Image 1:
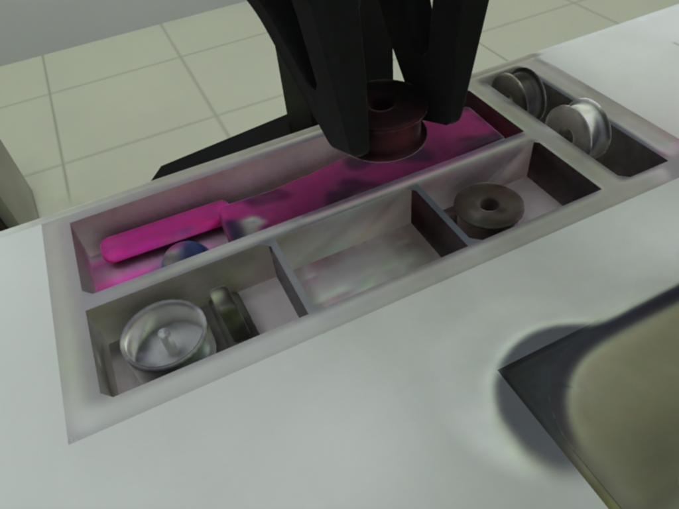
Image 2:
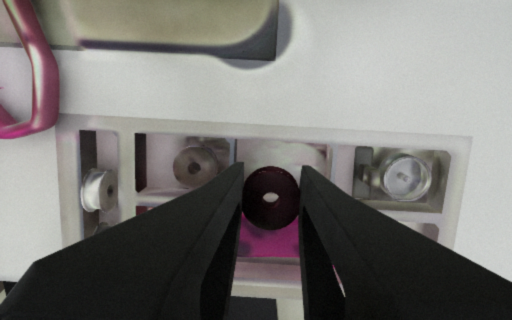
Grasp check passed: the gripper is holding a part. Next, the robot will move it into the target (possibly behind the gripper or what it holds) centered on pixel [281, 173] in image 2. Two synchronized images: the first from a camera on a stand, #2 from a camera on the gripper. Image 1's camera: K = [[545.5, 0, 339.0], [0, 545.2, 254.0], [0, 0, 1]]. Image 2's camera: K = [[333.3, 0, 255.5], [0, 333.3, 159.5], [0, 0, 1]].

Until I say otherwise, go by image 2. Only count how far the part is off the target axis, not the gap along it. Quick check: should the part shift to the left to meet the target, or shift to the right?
It should shift to the right.

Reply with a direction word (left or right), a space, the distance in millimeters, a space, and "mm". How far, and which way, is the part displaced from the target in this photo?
left 5.6 mm
